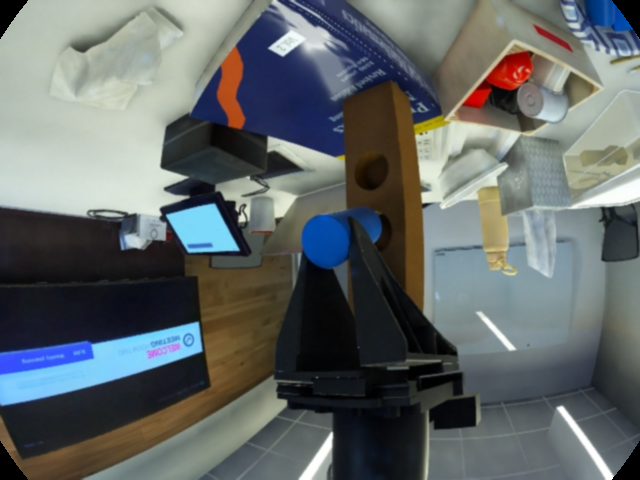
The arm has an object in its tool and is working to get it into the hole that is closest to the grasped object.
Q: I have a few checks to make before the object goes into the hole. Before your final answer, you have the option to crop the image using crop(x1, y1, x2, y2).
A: crop(270, 110, 460, 300)
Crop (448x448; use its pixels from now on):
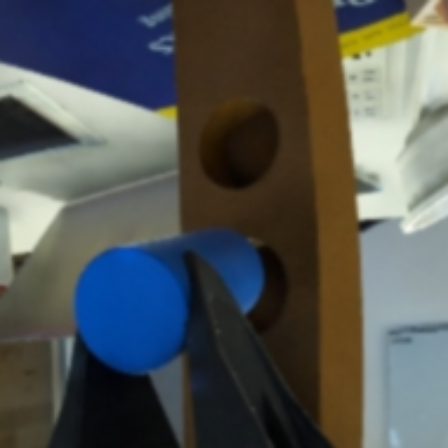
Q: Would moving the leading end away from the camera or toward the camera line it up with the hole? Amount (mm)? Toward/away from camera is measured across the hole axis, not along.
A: Away, 3.4 mm
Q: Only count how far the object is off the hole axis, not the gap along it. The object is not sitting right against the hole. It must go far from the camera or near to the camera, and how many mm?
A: Far from the camera, by 3.4 mm.
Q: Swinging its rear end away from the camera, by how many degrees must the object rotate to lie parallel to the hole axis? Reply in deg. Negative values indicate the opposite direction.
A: 16
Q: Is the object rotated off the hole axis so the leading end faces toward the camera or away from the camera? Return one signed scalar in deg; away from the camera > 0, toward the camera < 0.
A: 16
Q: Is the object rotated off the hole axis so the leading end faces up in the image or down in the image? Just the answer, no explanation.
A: Up
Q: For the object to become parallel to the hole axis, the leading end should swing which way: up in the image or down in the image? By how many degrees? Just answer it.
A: Down, 11°
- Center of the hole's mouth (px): [243, 288]
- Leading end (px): [218, 274]
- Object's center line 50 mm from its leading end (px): [146, 303]
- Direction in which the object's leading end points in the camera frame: [0.49, -0.19, 0.85]
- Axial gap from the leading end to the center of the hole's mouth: 20.3 mm
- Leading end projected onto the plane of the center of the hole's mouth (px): [252, 278]
